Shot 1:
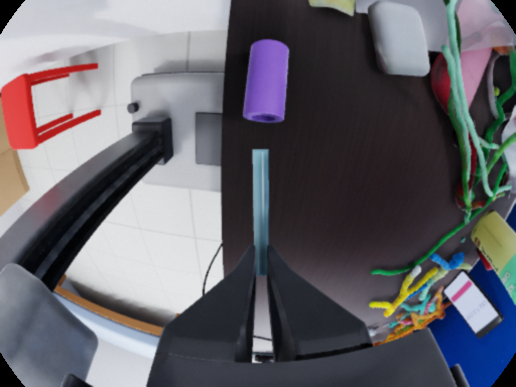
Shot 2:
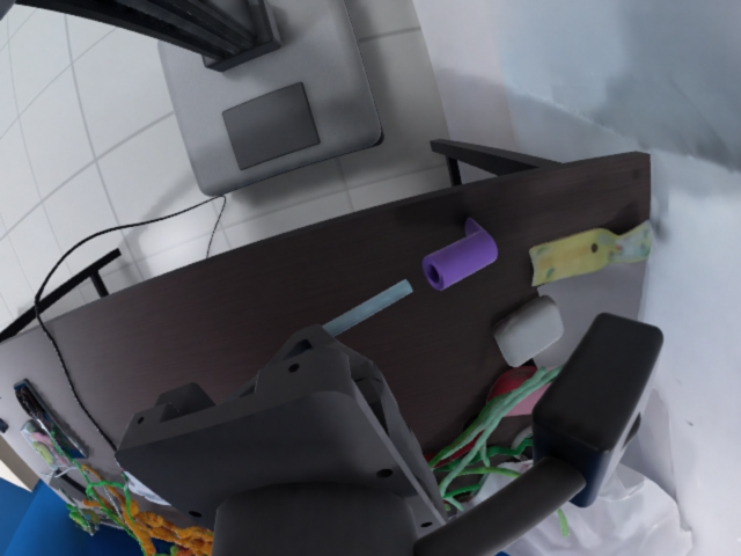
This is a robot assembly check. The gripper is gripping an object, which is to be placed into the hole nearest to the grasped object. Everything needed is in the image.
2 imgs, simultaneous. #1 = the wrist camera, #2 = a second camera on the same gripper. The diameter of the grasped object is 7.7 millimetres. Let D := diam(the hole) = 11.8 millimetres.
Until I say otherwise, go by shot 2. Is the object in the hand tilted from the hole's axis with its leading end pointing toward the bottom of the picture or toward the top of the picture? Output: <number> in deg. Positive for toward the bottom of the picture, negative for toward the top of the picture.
-3
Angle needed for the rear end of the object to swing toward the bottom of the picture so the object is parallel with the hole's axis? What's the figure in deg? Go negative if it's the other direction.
-3
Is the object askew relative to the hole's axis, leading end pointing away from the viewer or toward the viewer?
Toward
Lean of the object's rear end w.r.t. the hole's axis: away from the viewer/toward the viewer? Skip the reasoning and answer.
Away
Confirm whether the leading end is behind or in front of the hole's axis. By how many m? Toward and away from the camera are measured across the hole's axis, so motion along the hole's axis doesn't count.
Behind, 0.0004 m
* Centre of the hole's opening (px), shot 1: [263, 118]
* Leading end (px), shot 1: [260, 149]
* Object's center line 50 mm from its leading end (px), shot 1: [261, 244]
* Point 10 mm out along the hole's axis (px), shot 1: [261, 137]
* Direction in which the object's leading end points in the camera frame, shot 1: [-0.01, -0.98, -0.20]
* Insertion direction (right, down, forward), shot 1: [0.09, -0.99, -0.13]
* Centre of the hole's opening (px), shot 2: [432, 273]
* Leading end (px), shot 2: [408, 285]
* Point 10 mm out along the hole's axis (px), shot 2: [417, 281]
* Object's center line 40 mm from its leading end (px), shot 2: [341, 323]
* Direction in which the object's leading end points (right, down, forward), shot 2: [0.86, -0.48, 0.19]
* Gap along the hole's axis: 0.0157 m
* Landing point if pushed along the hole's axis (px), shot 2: [432, 273]
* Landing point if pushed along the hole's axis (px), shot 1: [263, 118]
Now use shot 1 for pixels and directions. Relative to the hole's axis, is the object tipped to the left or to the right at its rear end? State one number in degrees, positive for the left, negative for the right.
-6
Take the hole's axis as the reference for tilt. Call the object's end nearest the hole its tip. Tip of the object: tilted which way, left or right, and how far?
6° to the left
